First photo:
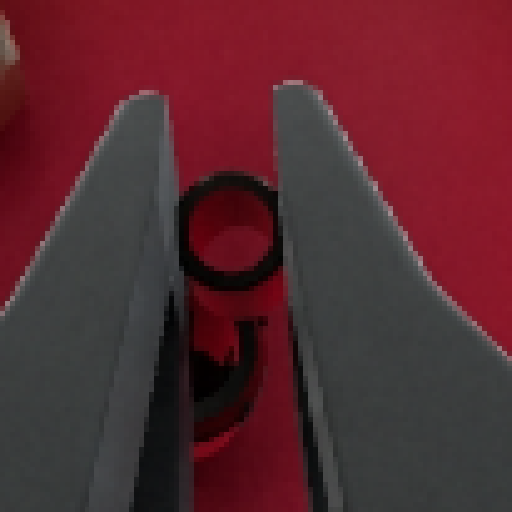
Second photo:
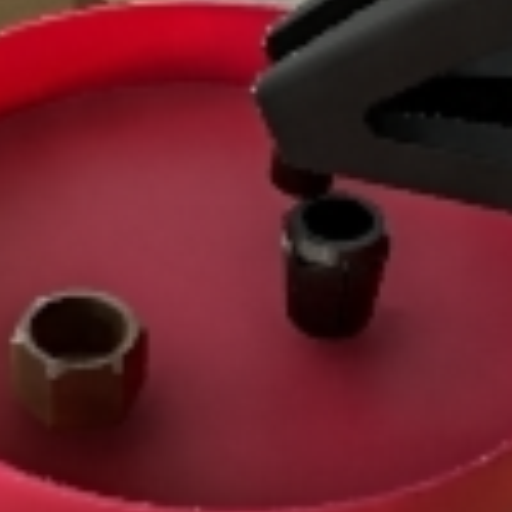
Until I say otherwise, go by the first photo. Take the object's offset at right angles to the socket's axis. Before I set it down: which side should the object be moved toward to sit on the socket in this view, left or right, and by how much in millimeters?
Left, 5 millimeters

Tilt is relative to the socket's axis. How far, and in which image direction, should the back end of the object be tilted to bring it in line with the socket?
4° to the right

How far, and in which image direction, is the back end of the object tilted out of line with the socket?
4° to the left

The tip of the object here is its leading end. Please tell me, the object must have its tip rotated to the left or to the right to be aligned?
To the left.

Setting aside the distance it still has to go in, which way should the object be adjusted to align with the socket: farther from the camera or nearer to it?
Nearer

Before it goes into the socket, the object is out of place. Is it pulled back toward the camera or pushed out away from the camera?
Pushed out

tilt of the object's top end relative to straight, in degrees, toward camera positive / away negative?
+9°
